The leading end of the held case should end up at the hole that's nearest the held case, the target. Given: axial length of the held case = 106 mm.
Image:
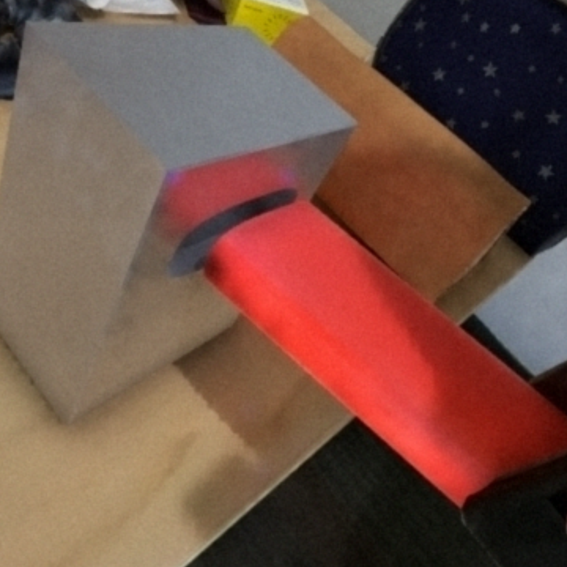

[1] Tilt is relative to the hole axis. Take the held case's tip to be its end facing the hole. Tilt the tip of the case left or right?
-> Right
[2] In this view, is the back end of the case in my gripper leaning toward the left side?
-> No
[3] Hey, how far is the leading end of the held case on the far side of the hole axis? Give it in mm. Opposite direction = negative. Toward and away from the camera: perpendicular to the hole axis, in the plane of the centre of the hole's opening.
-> 6
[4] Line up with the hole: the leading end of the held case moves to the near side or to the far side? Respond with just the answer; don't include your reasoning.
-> near side
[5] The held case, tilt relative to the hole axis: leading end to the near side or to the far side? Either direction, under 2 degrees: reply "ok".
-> far side
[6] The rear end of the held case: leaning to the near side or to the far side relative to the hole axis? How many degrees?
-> 6 degrees to the near side
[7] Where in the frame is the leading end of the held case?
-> (262, 237)
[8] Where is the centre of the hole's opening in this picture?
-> (239, 229)
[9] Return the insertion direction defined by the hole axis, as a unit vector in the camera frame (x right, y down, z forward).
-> [-0.69, -0.67, 0.28]
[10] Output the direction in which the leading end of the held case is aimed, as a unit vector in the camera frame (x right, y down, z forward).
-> [-0.73, -0.58, 0.36]
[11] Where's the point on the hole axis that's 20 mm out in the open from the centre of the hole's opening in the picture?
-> (289, 281)
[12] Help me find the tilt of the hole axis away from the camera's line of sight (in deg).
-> 69
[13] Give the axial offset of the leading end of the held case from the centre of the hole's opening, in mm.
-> 4
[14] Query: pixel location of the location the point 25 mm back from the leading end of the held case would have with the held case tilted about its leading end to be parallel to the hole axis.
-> (324, 301)
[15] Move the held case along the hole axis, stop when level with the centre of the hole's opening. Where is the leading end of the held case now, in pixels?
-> (252, 227)
